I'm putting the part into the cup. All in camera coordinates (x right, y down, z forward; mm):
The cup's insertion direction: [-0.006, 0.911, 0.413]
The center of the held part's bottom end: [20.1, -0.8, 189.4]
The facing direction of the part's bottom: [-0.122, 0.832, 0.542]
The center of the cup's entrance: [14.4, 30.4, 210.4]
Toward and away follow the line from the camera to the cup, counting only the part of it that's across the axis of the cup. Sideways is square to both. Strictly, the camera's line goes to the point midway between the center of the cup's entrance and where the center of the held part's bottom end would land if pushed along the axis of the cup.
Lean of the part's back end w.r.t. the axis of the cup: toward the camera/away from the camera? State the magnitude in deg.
Toward, 8°
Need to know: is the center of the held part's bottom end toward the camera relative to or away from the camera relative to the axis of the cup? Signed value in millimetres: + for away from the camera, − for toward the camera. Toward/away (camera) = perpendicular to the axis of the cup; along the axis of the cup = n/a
-5.7
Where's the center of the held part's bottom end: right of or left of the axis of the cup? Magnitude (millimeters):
Right, 6.0 mm
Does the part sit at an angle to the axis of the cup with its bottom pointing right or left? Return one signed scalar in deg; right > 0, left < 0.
-8
